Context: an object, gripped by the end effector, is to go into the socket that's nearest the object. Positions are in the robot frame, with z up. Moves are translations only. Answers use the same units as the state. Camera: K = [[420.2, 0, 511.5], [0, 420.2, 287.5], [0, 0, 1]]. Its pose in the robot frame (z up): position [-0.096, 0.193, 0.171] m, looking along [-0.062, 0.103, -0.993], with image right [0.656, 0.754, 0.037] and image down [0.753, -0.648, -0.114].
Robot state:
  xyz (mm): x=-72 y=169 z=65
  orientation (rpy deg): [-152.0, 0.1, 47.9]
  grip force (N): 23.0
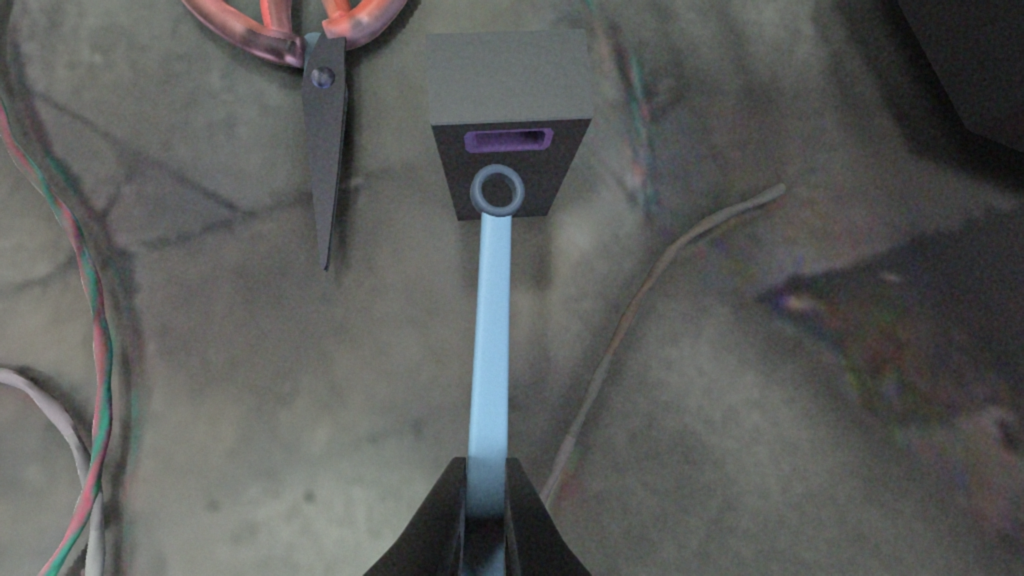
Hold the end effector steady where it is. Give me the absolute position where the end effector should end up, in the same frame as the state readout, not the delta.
x=-72 y=169 z=65

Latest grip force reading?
23.0 N

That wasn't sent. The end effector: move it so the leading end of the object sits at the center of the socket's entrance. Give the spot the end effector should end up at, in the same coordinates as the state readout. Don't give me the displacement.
x=-75 y=175 z=67
